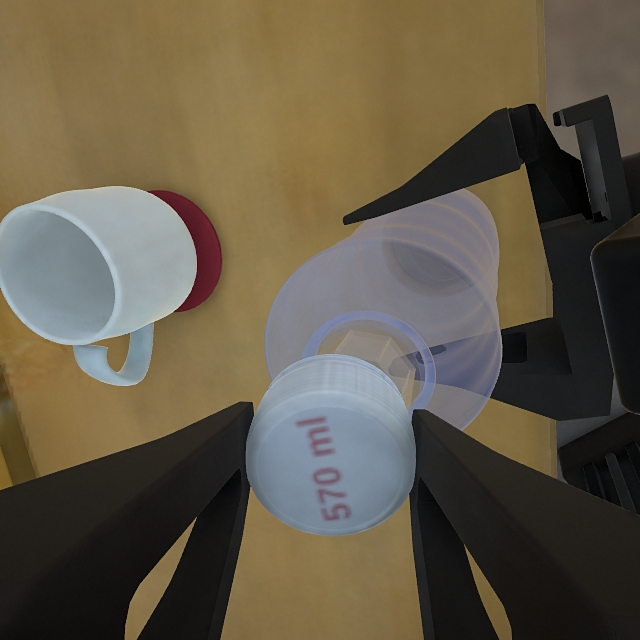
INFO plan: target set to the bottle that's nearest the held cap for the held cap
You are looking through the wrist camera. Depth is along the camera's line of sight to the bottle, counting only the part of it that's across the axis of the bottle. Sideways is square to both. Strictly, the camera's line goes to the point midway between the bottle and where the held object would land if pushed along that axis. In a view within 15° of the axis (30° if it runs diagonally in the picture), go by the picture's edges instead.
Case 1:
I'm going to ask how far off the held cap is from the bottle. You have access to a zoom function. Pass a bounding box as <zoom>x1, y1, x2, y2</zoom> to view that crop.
<zoom>200, 300, 440, 540</zoom>
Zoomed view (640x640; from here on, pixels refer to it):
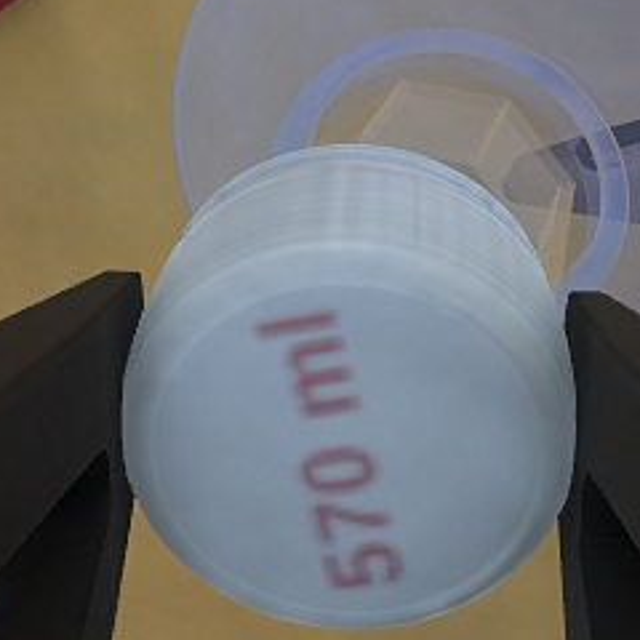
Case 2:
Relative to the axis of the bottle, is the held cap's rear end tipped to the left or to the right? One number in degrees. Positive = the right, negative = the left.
13
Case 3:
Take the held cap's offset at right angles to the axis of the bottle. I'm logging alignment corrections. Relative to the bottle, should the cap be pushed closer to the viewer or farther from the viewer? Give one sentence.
It should be pushed farther from the viewer.
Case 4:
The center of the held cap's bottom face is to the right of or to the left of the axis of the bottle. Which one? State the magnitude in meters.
Left, 0.0019 m
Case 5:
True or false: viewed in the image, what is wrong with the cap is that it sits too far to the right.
False
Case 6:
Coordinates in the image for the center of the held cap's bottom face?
[355, 319]
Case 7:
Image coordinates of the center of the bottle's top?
[406, 270]
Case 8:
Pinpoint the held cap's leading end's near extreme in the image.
[439, 158]
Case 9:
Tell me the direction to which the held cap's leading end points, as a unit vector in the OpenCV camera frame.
[0.06, -0.35, 0.94]
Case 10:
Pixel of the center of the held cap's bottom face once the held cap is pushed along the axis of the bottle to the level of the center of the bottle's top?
[399, 239]
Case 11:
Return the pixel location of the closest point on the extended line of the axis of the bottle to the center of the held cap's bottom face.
[362, 353]
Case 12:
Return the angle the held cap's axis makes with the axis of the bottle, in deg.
13°
